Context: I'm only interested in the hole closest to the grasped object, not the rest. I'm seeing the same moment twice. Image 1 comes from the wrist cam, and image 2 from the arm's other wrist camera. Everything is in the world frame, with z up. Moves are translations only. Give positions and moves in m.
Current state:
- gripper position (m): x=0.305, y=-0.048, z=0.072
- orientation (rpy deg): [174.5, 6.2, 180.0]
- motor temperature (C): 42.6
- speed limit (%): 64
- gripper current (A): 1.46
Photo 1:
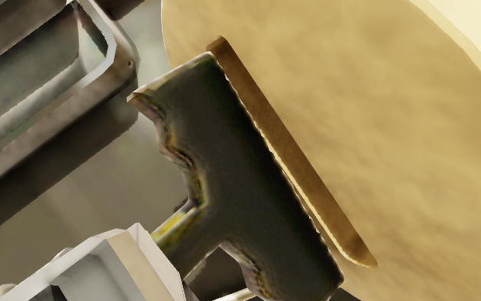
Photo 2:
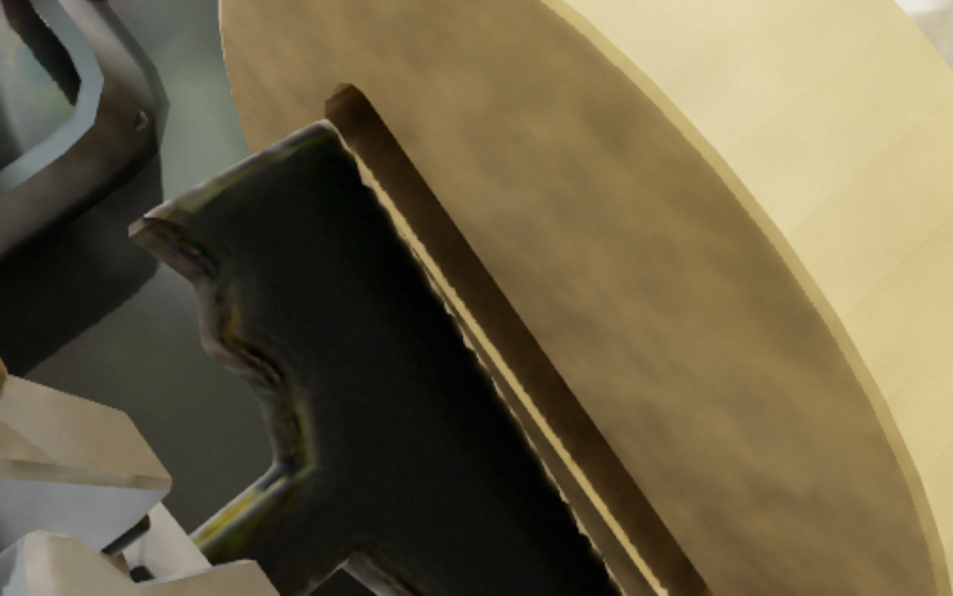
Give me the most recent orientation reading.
[174.5, 6.2, 180.0]
